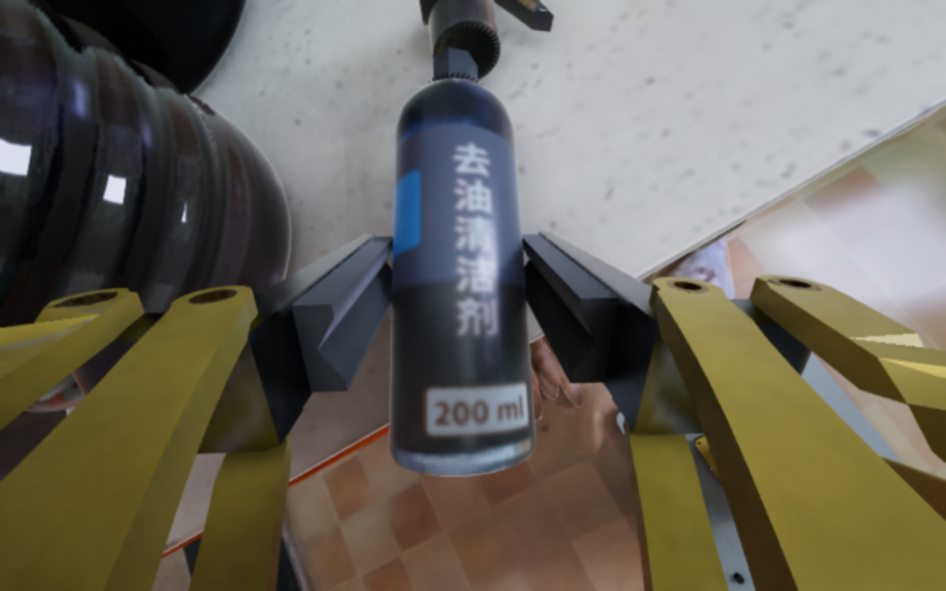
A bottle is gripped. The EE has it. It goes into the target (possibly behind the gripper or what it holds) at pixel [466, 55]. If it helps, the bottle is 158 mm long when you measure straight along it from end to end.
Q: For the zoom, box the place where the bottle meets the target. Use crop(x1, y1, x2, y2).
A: crop(320, 0, 590, 270)
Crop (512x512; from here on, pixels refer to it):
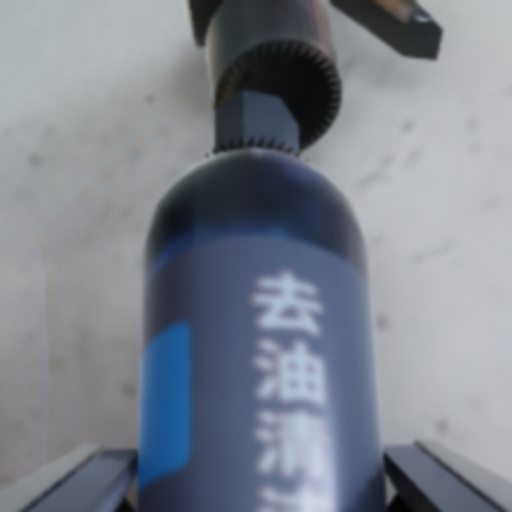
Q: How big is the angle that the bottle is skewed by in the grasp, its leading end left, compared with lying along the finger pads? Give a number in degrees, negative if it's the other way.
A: 0
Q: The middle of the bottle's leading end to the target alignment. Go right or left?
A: Right
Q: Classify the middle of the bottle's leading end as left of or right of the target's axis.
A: Left
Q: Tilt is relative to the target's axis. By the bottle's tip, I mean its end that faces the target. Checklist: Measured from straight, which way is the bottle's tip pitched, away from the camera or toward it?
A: The tip is pitched 3° away from the camera.
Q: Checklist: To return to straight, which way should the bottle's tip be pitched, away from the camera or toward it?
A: The tip should be pitched 3° toward the camera.
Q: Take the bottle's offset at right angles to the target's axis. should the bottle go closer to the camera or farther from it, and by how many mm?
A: closer to the camera, 2.3 mm
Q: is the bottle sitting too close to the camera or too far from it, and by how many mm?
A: too far from the camera, 2.3 mm
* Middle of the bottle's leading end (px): [253, 132]
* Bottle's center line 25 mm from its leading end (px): [255, 225]
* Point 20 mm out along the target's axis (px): [290, 181]
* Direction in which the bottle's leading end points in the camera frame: [-0.03, -0.98, 0.20]
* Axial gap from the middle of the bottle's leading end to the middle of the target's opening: 3.2 mm
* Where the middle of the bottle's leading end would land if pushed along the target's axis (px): [251, 120]
